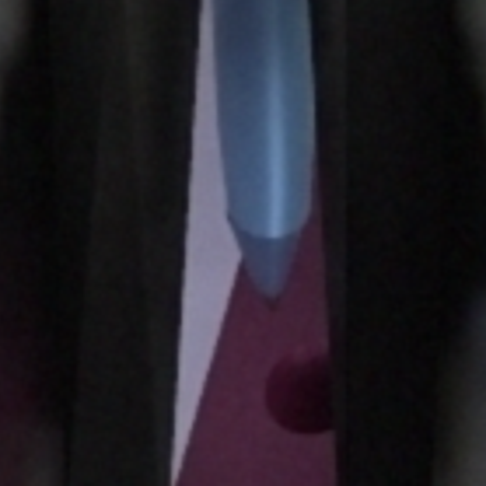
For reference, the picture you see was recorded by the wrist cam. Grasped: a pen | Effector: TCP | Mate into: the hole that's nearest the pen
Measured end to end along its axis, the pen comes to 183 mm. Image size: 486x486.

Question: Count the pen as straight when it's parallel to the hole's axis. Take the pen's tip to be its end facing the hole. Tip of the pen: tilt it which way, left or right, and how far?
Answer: 16.1° to the right
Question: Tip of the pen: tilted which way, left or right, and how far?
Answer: 16.1° to the left
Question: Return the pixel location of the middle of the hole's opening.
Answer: (320, 384)
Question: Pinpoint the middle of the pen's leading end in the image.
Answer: (271, 309)
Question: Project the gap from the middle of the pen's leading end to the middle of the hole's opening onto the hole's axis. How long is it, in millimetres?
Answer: 8 mm
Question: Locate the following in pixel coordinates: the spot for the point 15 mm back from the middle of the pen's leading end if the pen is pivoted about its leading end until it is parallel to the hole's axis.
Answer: (207, 163)
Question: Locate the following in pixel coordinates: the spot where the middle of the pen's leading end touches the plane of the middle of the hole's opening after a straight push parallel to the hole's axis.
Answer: (304, 383)
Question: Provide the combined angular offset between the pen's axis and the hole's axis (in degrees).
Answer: 16.2°
